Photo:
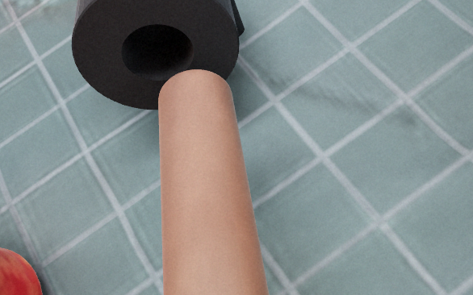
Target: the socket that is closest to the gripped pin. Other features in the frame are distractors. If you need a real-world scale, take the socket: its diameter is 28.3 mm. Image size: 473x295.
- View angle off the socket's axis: 39°
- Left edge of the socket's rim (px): (121, 56)
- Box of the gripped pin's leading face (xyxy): [160, 66, 228, 117]
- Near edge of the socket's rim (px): (154, 24)

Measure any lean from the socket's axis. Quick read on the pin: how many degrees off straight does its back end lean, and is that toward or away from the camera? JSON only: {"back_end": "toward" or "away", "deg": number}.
{"back_end": "toward", "deg": 2}

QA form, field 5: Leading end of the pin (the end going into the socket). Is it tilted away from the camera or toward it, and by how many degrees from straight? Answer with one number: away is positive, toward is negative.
2°
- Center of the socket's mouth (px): (158, 54)
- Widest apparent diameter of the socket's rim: 72 px
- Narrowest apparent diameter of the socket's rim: 56 px
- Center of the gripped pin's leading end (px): (194, 93)
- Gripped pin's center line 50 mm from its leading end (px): (207, 210)

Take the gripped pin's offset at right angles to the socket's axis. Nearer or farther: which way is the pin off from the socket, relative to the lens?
Nearer

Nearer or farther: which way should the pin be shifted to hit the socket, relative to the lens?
Farther
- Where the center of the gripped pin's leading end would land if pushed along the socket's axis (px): (189, 50)
